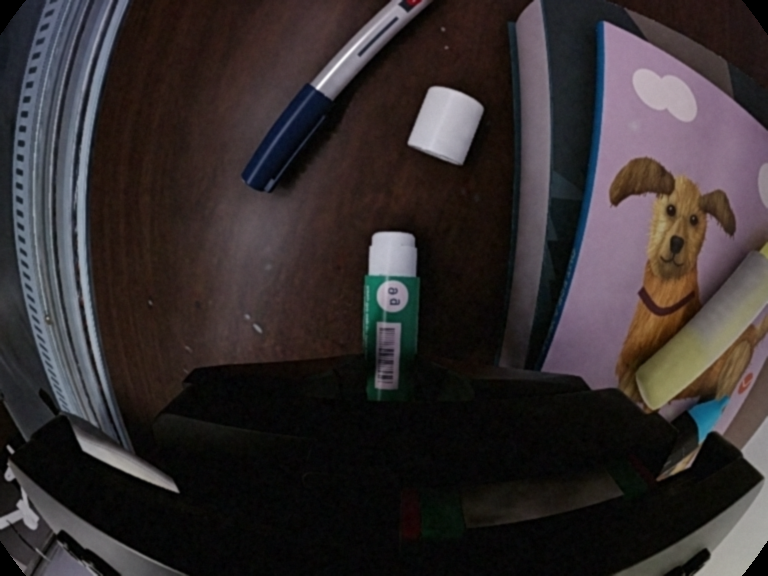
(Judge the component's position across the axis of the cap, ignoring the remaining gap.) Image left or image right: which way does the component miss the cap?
Image left

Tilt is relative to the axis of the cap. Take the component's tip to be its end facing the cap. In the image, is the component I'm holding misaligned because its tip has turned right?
No

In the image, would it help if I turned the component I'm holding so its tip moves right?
Yes

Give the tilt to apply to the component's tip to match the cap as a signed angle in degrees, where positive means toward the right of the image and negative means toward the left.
+19°

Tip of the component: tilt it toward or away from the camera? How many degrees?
Toward, 21°
